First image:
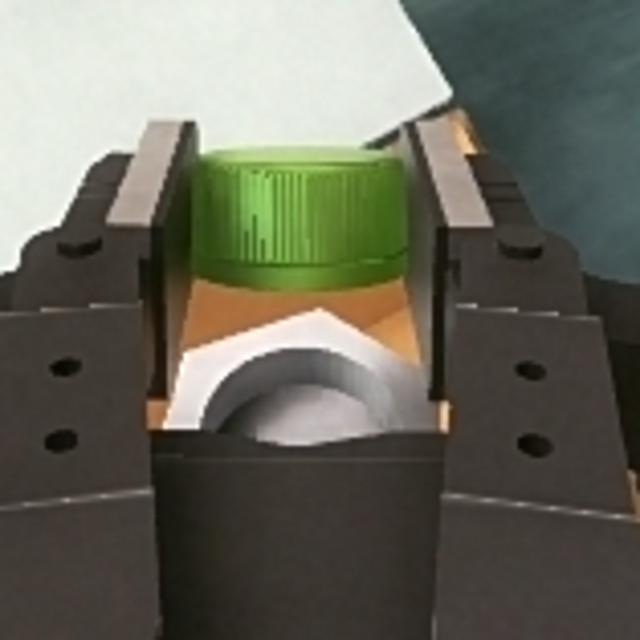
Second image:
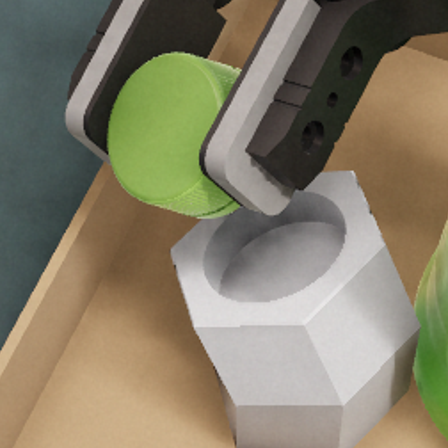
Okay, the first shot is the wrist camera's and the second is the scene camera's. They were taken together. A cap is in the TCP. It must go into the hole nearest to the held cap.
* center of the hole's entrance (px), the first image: [301, 429]
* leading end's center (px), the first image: [299, 268]
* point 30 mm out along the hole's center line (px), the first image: [298, 289]
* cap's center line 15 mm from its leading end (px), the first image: [298, 159]
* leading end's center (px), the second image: [214, 142]
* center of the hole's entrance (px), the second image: [274, 245]
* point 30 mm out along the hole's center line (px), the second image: [224, 143]
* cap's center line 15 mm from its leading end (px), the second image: [165, 127]
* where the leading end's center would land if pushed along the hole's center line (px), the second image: [268, 252]
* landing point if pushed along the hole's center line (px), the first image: [302, 418]
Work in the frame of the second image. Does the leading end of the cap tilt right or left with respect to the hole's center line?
right
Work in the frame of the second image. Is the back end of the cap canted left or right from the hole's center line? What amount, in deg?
left, 28.6 degrees
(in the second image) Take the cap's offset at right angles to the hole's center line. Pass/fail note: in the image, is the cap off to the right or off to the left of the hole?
Off to the left
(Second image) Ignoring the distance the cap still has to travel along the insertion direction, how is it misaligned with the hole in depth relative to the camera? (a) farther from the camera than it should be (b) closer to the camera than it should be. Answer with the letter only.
b
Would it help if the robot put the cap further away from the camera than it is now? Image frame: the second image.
Yes
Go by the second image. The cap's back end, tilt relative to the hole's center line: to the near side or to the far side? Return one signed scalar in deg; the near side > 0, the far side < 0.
21.1
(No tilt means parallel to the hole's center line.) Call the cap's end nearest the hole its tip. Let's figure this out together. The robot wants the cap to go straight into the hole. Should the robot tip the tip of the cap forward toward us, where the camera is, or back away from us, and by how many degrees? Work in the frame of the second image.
Forward toward us, 21.1 degrees.
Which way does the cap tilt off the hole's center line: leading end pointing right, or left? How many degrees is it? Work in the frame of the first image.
left, 1.1 degrees
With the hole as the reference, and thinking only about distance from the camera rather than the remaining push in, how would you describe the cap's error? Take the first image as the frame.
Further from the camera than the target
